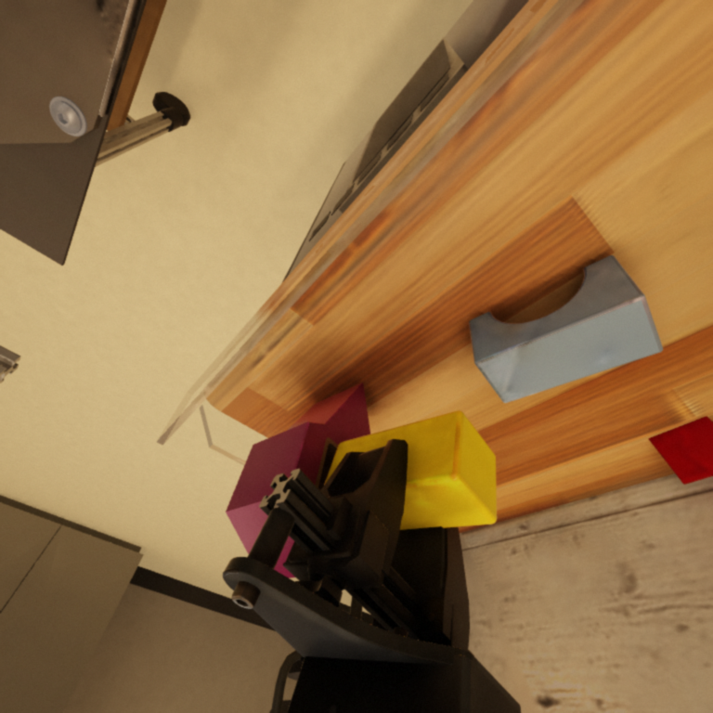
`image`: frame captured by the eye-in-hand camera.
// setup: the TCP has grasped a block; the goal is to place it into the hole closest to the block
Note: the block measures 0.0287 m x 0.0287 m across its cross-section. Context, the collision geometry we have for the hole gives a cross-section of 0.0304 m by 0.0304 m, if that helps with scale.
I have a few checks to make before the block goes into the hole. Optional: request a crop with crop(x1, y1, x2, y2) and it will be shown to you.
crop(240, 370, 490, 620)
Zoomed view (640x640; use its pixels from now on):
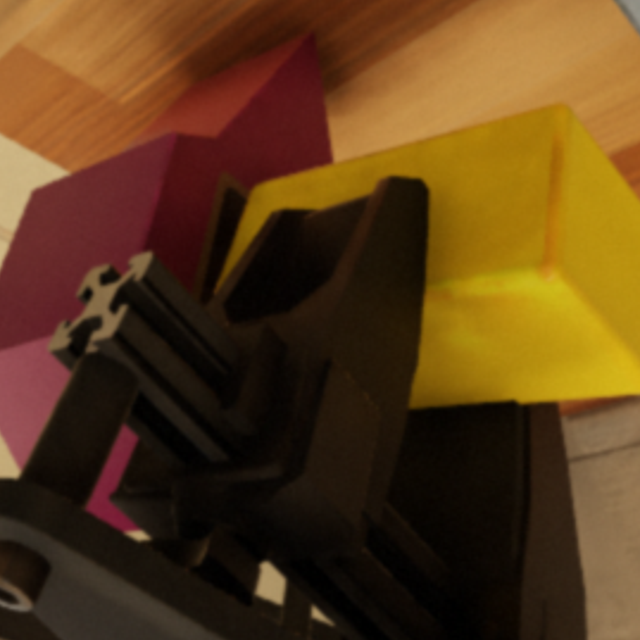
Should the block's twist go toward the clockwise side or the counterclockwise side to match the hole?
counterclockwise
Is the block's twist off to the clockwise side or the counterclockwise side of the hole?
clockwise
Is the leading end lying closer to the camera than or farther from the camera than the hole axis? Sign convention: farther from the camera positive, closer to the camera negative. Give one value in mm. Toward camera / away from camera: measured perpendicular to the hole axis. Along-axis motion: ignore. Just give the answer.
0.1
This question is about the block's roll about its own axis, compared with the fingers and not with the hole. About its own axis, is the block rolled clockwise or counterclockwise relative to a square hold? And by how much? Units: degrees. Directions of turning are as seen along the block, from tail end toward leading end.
6 degrees counterclockwise
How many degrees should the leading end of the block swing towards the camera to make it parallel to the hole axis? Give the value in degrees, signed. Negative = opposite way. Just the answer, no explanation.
3
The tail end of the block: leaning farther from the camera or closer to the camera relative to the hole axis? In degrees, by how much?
3 degrees closer
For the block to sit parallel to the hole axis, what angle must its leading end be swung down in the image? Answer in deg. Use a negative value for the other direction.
4
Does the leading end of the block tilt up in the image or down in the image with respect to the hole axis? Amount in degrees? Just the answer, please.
4 degrees up
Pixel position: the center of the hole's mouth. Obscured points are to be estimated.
(266, 304)
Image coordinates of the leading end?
(277, 300)
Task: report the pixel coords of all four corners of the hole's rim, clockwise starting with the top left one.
(226, 182), (329, 268), (309, 431), (188, 348)
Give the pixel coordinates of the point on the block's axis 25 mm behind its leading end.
(397, 278)
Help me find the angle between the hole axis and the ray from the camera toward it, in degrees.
52
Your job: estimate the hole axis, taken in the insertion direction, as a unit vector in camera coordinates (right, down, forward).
[-0.78, 0.39, 0.49]
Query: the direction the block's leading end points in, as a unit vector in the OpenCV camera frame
[-0.76, 0.33, 0.56]
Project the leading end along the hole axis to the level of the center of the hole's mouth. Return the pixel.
(267, 302)
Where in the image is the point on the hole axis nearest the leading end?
(277, 301)
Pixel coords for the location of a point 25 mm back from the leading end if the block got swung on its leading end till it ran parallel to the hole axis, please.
(399, 266)
